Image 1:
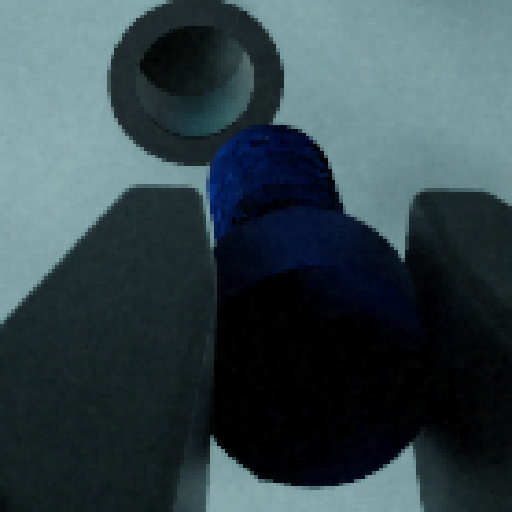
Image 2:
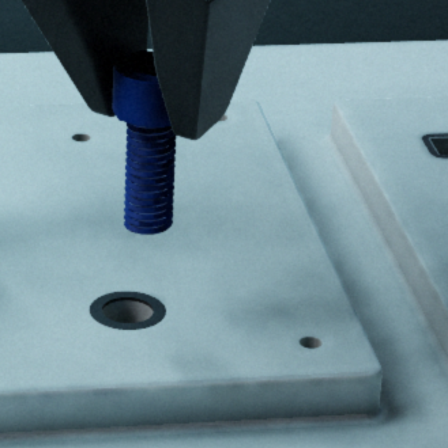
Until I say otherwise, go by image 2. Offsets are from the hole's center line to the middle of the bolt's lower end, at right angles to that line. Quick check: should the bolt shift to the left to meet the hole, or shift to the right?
It should shift to the left.

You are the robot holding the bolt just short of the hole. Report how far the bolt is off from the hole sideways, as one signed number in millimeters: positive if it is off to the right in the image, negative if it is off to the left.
+3.0 mm

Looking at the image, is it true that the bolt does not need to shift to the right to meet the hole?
Yes

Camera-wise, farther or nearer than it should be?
Nearer
